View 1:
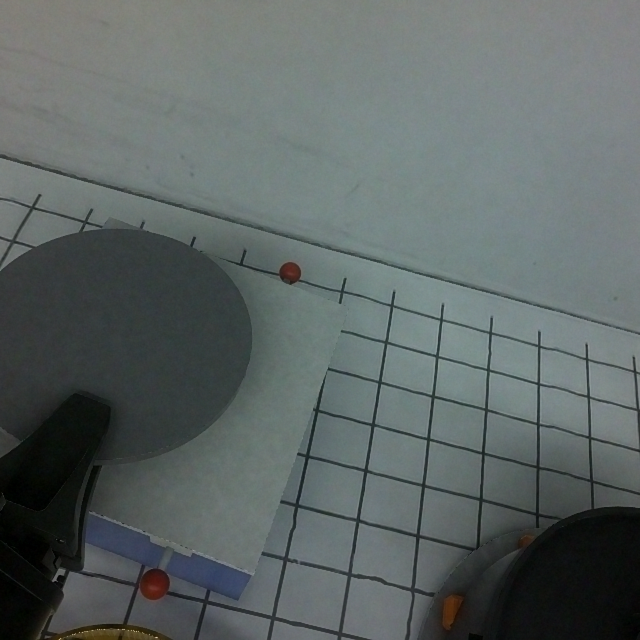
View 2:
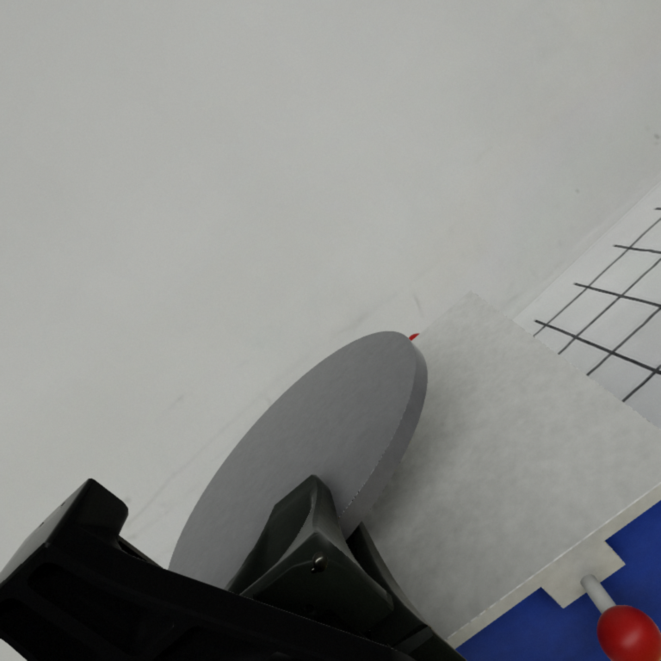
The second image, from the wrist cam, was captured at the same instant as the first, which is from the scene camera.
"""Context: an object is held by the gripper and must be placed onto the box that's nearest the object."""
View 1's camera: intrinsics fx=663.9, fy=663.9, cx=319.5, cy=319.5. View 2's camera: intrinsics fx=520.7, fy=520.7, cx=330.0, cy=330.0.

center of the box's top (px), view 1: (172, 372)
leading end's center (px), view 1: (115, 337)
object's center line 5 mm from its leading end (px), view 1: (114, 332)
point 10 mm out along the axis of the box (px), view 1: (172, 365)
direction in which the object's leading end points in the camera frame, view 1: [-0.18, 0.57, 0.80]
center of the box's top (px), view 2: (395, 462)
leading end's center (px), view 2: (296, 464)
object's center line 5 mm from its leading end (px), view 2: (288, 457)
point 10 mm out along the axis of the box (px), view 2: (382, 449)
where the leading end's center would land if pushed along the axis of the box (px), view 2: (352, 513)
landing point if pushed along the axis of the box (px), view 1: (119, 368)
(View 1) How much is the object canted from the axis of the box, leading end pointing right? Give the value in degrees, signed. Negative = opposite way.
0
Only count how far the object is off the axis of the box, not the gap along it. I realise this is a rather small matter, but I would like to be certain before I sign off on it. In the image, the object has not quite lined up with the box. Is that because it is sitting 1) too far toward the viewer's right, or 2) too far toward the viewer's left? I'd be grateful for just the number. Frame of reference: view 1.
2
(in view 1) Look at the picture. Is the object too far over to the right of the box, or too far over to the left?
left
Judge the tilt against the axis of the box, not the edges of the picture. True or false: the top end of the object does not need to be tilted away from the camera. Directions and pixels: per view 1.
True
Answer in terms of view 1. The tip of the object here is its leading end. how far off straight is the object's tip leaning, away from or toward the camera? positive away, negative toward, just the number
-4°
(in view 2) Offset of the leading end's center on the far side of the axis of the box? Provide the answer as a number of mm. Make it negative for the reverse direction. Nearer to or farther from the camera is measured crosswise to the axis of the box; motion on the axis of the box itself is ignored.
0.4
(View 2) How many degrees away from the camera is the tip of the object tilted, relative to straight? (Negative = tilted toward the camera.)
-4°
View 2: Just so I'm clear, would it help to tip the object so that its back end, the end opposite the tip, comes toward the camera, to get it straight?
Yes
